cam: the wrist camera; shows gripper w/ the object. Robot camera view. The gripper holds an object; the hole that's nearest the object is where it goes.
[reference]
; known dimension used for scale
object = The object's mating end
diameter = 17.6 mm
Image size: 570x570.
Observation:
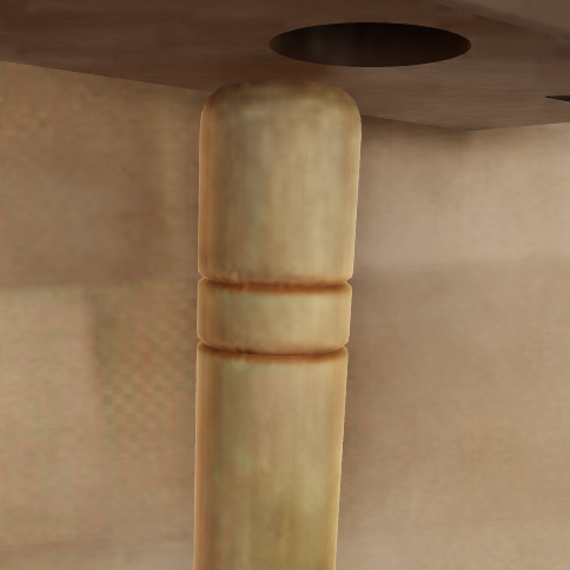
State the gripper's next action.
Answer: Move the object 8.3 mm right and 10.2 mm closer to the camera. Then push it straight in.
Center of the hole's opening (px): (368, 47)
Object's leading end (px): (281, 84)
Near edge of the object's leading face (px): (278, 73)
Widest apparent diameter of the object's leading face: 145 px
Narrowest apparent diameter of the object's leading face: 21 px
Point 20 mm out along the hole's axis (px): (353, 267)
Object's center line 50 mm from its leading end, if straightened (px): (260, 531)
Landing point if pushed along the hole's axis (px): (282, 66)
